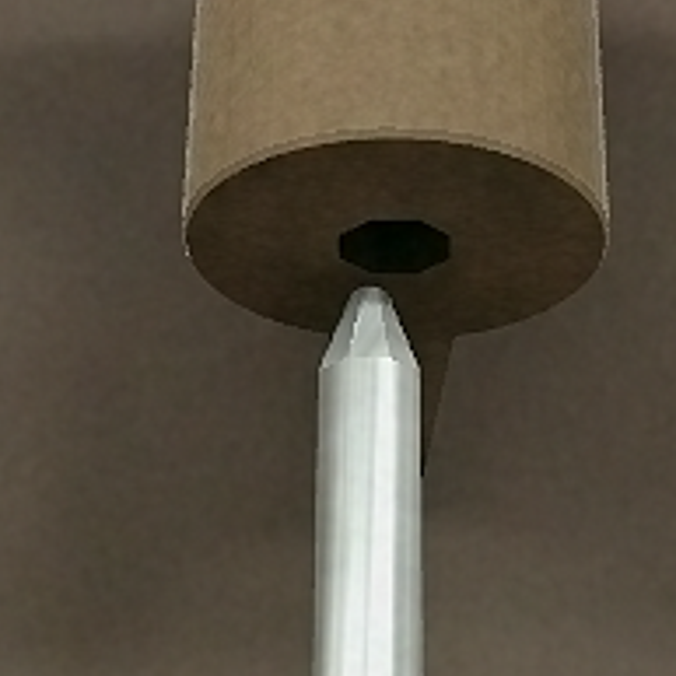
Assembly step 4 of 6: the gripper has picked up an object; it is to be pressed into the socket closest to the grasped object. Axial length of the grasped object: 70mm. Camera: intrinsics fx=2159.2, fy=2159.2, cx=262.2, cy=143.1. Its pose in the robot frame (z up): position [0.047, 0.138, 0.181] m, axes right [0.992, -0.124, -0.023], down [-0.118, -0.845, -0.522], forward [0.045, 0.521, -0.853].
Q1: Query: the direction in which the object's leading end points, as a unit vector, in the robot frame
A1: [0.15, 0.99, -0.01]
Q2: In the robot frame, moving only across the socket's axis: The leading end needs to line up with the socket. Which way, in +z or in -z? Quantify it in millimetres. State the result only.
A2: +z, 2.3 mm
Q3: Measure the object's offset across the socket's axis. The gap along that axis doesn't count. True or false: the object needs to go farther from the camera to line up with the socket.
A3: False
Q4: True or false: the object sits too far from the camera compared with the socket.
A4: True
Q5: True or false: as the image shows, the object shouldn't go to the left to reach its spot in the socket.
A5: True
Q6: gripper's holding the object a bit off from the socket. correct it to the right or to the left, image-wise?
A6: to the right
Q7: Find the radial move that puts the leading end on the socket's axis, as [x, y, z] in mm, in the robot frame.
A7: [1.7, -0.3, 2.3]
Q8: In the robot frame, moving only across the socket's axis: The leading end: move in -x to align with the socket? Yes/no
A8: No
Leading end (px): (369, 291)
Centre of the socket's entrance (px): (394, 247)
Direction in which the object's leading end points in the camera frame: [0.03, -0.85, 0.53]
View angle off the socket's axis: 61 degrees
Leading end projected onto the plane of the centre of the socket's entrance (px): (369, 261)
